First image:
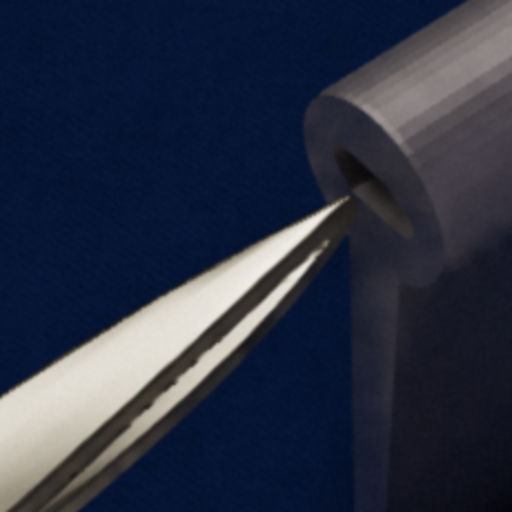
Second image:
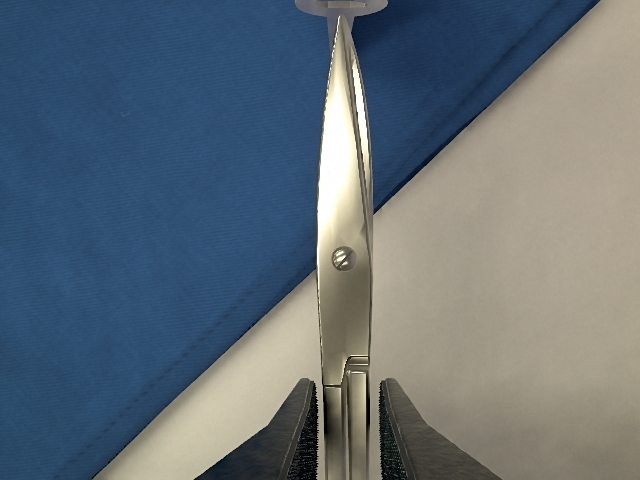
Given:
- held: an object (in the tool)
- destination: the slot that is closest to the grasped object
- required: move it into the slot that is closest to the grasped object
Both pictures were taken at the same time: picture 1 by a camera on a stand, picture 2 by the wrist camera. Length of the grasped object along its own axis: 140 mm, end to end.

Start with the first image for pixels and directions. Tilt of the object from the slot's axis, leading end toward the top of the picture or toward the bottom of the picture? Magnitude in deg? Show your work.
Leading end at [356, 203]
30 mm back along its center line: [64, 431]
If it were straight, that would be at [55, 395]
The difference has a component of 34.7 px toward the bottom of the picture
At about 13.04 px/mm, that's 34.7 / 13.04 = 2.7 mm
Its rear end leans asin(2.7 / 30) = 5° that way, so its leading end points toward the top of the picture
=> Up, 5°

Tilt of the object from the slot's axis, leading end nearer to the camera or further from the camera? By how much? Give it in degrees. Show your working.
If it were straight, the object would be seen about 65° from end-on
It's seen about 72° from end-on
Its rear end leans 72 - 65 = 7° further from the camera, so its leading end points nearer to the camera
=> Nearer, 7°
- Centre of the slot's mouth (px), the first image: [373, 191]
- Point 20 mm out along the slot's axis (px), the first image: [175, 318]
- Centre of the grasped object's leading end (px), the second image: [341, 13]
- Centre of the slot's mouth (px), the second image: [341, 4]
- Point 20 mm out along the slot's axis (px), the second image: [342, 110]
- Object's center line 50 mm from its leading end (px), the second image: [345, 271]
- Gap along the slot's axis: 1.7 mm
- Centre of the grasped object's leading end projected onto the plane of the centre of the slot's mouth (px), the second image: [341, 4]
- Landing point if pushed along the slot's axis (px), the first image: [373, 192]

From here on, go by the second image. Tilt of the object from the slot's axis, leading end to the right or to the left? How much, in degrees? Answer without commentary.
Left, 1°
